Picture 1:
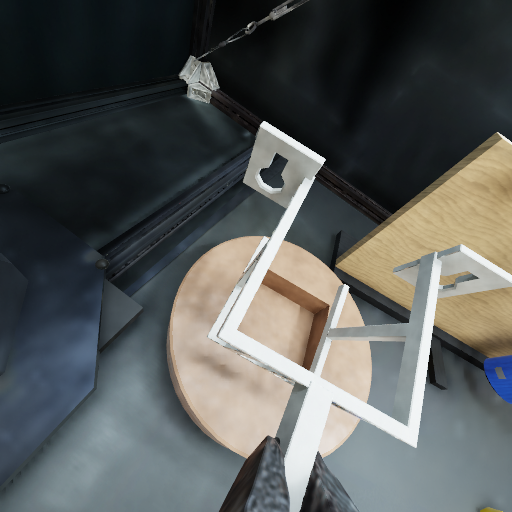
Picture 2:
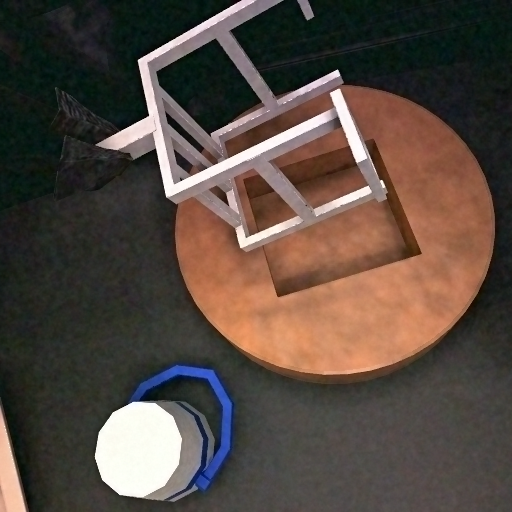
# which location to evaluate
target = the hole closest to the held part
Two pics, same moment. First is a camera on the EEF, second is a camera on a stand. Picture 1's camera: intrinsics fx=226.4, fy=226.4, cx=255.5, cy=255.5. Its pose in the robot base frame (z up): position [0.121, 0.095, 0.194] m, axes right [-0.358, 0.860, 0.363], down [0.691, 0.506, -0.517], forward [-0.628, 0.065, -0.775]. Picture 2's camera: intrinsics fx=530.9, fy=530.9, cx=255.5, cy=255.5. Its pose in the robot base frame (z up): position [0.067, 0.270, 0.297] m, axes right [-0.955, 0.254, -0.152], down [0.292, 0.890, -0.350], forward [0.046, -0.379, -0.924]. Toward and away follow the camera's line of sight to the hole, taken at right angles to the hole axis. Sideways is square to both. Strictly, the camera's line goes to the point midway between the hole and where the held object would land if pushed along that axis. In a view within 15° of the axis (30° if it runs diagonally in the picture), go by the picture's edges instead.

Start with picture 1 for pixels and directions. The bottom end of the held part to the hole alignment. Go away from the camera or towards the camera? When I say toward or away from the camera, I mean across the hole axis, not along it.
away
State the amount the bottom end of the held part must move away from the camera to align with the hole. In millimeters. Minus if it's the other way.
+17.6
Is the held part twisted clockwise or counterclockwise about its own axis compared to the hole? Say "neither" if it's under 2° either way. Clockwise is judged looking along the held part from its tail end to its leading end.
neither
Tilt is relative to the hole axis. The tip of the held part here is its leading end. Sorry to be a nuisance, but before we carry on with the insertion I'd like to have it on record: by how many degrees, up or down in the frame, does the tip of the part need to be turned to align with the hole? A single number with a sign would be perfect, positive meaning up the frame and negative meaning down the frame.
-7°
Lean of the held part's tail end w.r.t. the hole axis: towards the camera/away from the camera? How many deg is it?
13° towards
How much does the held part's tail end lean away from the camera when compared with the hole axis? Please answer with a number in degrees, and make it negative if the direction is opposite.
-13
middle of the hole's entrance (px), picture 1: (283, 322)
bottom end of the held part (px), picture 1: (282, 310)
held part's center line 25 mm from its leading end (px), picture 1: (298, 305)
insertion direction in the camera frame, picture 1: [-0.36, 0.52, 0.78]
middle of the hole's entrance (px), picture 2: (327, 214)
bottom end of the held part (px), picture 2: (294, 163)
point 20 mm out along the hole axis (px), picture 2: (326, 197)
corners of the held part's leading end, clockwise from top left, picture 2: (215, 139), (341, 77), (388, 193), (245, 252)
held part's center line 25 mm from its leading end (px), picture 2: (275, 140)
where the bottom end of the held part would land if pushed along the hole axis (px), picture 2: (299, 195)
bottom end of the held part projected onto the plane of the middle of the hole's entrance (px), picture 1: (262, 325)
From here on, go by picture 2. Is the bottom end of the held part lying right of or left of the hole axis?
left
